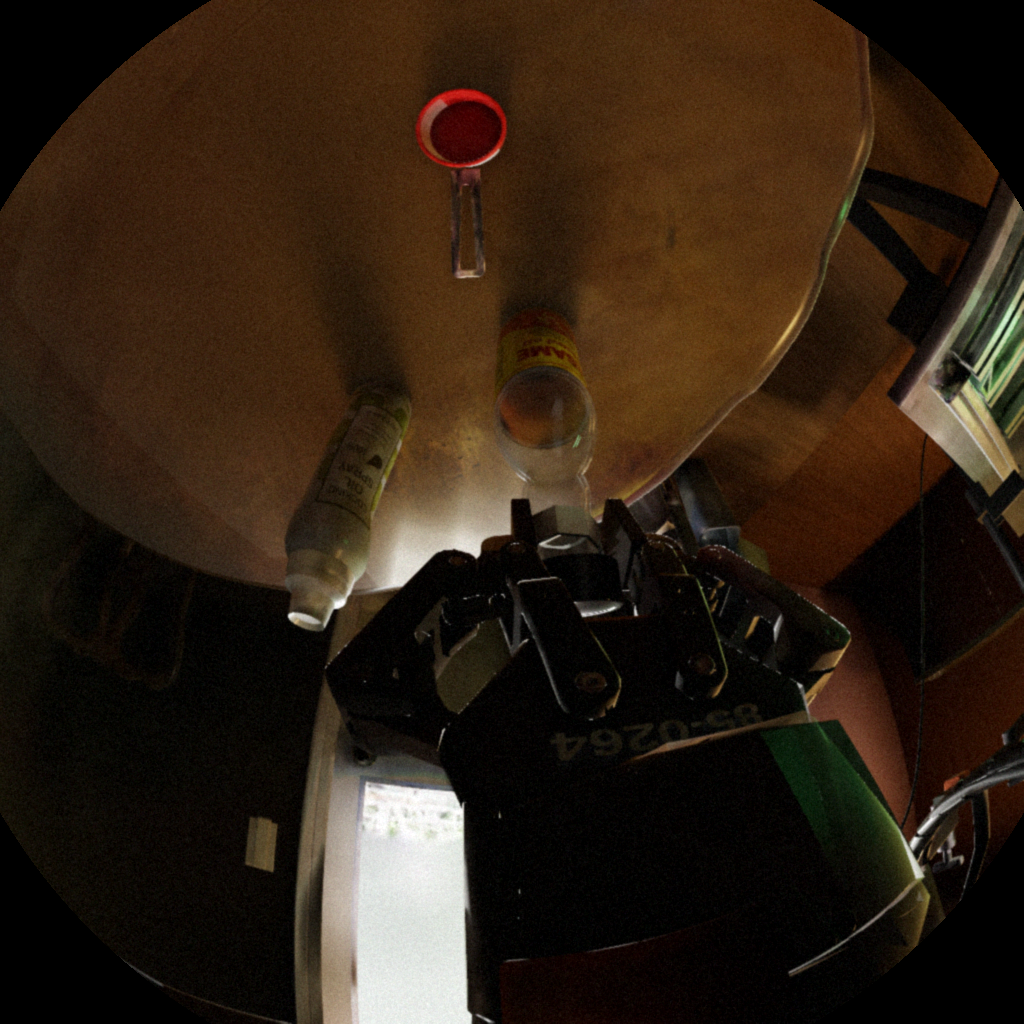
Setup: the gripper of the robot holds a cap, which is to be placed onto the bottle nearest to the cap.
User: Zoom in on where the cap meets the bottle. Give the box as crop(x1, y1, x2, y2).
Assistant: crop(500, 480, 650, 630)
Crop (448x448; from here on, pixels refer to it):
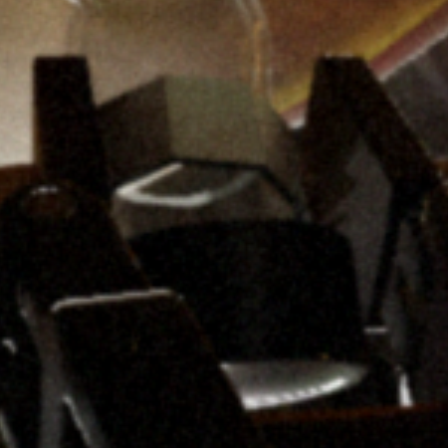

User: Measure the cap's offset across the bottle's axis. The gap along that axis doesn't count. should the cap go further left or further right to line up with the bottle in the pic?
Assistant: further left

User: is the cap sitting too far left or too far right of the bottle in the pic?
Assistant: too far right

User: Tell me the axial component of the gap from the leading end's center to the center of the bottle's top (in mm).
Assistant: 5.4 mm

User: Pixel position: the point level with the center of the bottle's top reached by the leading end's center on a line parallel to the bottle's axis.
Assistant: (212, 224)

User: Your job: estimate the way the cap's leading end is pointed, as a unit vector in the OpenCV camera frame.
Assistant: [-0.04, -0.91, 0.41]

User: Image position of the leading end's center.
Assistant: (216, 259)

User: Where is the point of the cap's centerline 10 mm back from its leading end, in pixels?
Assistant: (223, 335)

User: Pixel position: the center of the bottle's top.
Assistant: (192, 227)

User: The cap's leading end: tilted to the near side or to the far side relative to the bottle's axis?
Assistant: Near side

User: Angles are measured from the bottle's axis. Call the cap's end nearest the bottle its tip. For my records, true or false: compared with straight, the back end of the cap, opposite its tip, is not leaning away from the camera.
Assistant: False

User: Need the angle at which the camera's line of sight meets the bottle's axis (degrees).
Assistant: 54 degrees

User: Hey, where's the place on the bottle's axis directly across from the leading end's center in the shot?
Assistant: (195, 261)

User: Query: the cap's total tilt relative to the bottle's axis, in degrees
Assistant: 18 degrees
